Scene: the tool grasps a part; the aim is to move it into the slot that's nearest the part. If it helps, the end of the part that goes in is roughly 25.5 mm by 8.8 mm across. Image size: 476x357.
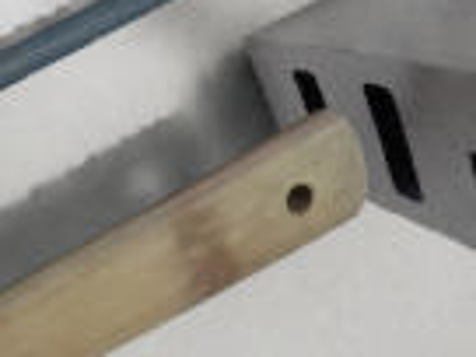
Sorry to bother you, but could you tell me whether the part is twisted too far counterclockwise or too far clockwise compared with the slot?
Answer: Clockwise

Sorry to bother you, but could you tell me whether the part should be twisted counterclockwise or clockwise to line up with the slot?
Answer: Counterclockwise

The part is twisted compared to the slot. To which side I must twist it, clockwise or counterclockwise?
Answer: Counterclockwise

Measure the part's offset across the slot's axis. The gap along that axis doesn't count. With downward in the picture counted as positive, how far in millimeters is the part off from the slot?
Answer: -2.4 mm

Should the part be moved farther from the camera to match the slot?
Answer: Yes
